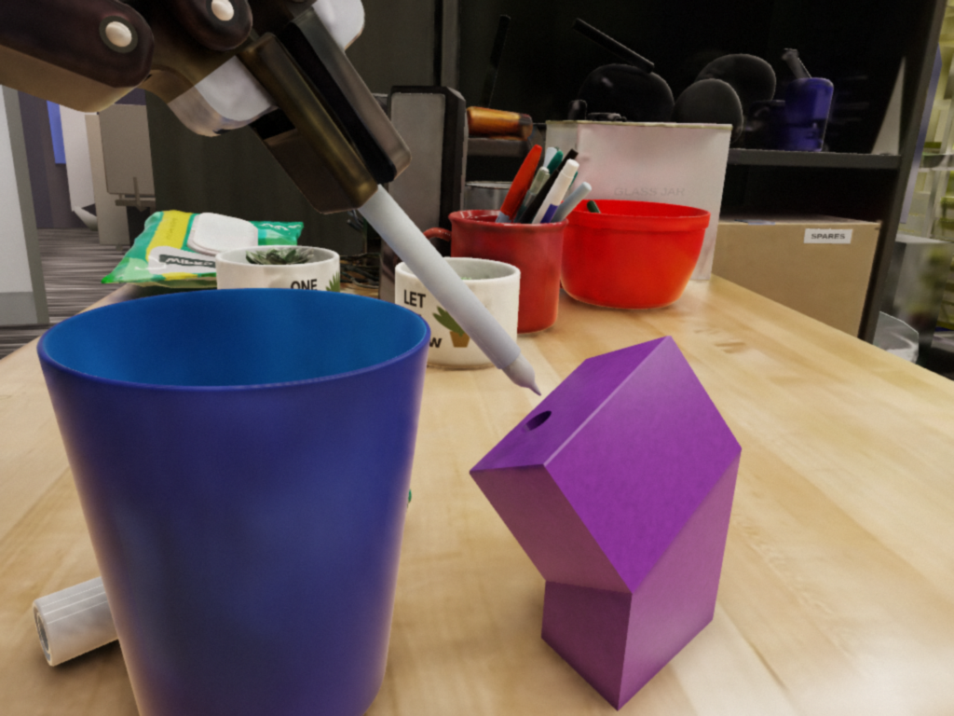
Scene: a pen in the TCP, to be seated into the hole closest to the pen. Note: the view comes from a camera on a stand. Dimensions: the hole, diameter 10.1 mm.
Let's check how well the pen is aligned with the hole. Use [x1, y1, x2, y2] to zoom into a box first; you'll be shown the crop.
[440, 300, 610, 470]
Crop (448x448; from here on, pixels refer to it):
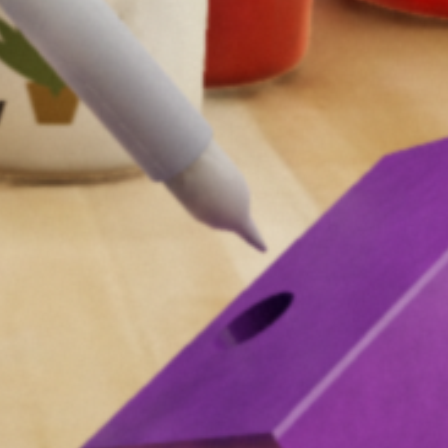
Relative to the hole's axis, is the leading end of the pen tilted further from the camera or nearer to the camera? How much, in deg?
10 degrees further
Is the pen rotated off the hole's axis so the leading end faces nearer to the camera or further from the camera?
further
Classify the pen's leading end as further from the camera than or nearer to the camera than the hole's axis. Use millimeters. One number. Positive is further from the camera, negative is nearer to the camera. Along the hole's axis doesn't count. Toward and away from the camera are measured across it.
-4.9
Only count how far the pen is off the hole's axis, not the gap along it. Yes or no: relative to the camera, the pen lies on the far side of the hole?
No
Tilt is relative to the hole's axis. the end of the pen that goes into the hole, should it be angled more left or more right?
left
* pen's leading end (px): [264, 250]
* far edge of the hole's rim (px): [246, 309]
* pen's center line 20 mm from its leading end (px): [143, 110]
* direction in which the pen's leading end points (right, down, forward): [0.63, 0.71, 0.33]
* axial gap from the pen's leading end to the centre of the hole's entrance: 6.9 mm
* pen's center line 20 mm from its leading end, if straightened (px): [156, 89]
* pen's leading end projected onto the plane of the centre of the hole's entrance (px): [301, 304]
